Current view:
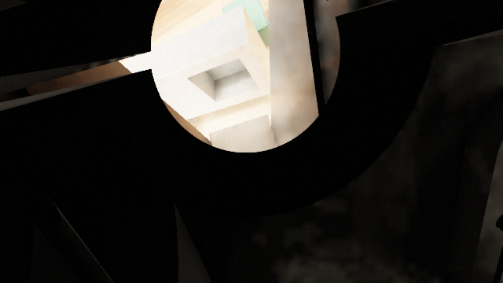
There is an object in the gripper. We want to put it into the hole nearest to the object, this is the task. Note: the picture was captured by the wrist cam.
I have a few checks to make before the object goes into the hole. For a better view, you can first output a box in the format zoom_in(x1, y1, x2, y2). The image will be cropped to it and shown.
zoom_in(120, 0, 320, 200)
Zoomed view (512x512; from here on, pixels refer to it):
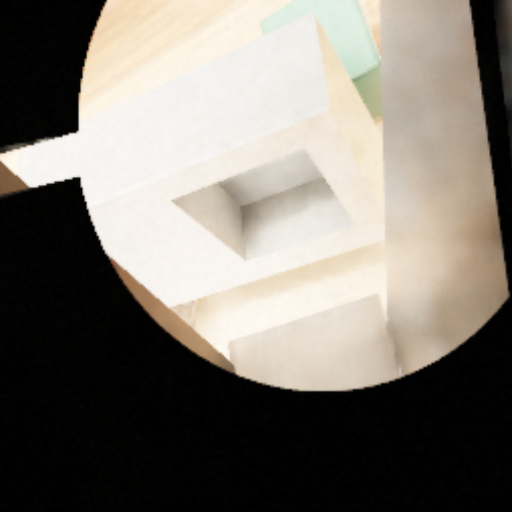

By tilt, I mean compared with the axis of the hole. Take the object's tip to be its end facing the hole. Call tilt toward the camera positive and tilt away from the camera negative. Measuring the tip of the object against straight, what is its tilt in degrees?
-4.9°

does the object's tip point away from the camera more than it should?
yes

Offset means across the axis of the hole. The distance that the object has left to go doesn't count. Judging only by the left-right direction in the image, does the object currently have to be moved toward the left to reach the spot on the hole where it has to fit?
Yes

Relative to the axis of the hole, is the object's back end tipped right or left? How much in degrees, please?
3.5° right

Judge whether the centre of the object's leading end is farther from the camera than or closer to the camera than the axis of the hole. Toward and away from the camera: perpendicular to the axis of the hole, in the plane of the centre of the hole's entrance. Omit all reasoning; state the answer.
Closer

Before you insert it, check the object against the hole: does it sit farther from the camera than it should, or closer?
Closer

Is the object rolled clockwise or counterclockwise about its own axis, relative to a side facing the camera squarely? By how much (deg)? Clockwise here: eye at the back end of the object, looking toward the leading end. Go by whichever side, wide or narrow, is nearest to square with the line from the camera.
12.7° counterclockwise

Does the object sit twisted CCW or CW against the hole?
It sits twisted 5.2° CW.

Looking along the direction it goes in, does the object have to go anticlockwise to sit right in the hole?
Yes

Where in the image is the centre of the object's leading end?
(323, 343)

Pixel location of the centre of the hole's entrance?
(270, 213)

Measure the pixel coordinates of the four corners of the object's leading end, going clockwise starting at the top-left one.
(225, 338), (377, 289), (403, 346), (284, 382)

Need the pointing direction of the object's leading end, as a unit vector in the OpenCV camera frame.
[-0.20, -0.91, 0.37]

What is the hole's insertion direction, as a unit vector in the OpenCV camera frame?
[-0.14, -0.95, 0.29]

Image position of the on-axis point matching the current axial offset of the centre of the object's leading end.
(287, 356)

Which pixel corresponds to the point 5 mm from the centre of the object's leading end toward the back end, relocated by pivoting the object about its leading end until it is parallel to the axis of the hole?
(326, 365)

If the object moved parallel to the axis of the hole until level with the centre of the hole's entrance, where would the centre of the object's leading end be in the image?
(302, 195)
